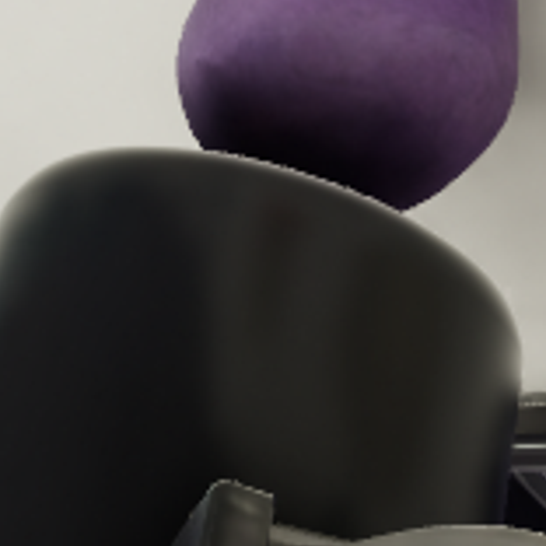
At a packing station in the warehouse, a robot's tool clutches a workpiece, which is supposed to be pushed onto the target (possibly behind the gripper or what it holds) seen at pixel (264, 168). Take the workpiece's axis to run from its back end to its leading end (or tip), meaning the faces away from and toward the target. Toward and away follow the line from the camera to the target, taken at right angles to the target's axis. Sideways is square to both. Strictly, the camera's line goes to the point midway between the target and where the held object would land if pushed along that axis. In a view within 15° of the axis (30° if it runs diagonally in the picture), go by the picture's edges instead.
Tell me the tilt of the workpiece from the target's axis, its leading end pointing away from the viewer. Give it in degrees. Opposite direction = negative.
-10
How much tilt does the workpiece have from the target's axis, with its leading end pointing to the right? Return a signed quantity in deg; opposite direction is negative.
-13
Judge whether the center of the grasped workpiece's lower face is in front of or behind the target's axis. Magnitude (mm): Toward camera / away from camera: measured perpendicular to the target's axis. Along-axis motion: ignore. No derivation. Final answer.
Behind, 6 mm
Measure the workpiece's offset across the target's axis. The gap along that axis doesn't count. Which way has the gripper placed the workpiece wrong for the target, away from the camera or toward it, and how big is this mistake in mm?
Away from the camera, 6 mm.
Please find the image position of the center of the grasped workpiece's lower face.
(268, 257)
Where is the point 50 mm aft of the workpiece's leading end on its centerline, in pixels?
(199, 498)
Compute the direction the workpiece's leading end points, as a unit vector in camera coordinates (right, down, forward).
[0.24, -0.94, 0.23]
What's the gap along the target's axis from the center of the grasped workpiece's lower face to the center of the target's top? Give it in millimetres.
14 mm
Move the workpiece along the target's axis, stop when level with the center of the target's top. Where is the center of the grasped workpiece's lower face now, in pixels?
(297, 205)
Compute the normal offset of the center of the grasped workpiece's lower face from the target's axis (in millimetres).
11 mm
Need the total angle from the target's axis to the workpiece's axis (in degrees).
16°
